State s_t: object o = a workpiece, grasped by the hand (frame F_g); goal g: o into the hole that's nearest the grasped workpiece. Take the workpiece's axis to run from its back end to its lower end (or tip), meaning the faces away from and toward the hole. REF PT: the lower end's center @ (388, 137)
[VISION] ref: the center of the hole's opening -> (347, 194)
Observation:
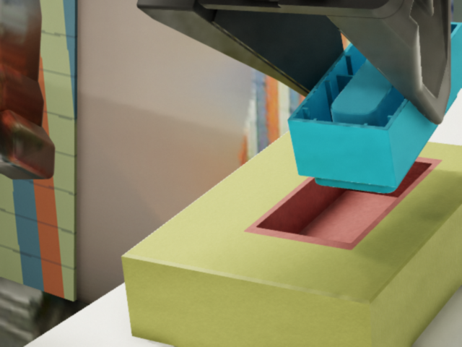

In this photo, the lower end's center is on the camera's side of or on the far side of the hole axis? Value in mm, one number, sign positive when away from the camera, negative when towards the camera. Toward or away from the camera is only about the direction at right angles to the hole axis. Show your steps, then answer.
Lower end at (388, 137), hole at (347, 194)
Gap along the axis ≈ 22.6 mm
Pushed straight in, it lands at (391, 203)
Its miss has a component of 11.6 px towards the camera
Scale that way ≈ 1.28 px/mm
Offset = 11.6 / 1.28 = 9.1 mm
Answer: -9.1
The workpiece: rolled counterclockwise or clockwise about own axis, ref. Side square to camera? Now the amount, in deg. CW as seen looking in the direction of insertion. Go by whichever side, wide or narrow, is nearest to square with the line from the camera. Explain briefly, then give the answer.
Across its lower end, its midline runs from (349, 133) to (428, 141)
Square to the camera, that would run from (346, 143) to (431, 130)
So it's rolled about 27° clockwise
Answer: 27° clockwise
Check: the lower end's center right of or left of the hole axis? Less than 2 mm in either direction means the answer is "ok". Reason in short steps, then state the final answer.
Lower end at (388, 137), hole at (347, 194)
Gap along the axis ≈ 22.6 mm
Pushed straight in, it lands at (391, 203)
Its miss has a component of 43.2 px right
Scale that way ≈ 3.13 px/mm
Offset = 43.2 / 3.13 = 13.8 mm
Answer: Right
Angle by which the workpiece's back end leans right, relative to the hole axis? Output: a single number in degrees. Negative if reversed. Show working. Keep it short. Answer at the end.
Lower end at (388, 137)
20 mm back along its center line: (380, 81)
If it were straight, that would be at (386, 76)
The difference has a component of 6.4 px left
At about 3.32 px/mm, that's 6.4 / 3.32 = 1.9 mm
Its back end leans asin(1.9 / 20) = 5° that way, so its lower end points right
Answer: -5
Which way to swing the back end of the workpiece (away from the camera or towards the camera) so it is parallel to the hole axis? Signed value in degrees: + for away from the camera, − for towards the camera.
10
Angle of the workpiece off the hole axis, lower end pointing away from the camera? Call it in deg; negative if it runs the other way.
10
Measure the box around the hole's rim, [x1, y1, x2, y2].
[255, 152, 432, 243]
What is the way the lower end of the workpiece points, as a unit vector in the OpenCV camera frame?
[0.19, 0.83, 0.53]
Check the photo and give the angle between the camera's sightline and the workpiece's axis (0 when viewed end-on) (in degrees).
58
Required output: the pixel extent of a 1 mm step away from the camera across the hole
1.3
